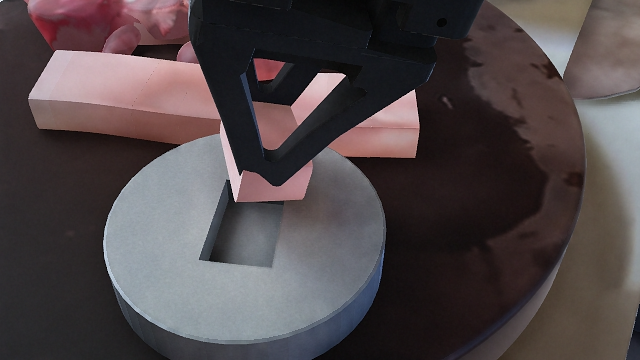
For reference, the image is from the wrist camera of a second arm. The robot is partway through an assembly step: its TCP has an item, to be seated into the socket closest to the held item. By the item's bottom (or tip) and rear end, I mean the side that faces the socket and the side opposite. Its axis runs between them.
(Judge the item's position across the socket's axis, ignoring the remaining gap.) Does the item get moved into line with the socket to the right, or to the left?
left

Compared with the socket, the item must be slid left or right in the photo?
Left

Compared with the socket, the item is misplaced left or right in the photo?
Right

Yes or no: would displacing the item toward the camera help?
Yes

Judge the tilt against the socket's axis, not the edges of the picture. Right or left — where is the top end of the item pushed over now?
It is pushed over to the right.

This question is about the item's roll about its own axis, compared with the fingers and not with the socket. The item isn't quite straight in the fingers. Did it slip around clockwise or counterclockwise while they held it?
It slipped around counterclockwise, 9 degrees.

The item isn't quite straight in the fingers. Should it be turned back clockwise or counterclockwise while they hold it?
It should be turned back clockwise, 9 degrees.

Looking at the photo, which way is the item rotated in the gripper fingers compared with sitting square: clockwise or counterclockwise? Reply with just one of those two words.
counterclockwise

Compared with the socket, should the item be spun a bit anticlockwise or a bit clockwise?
clockwise
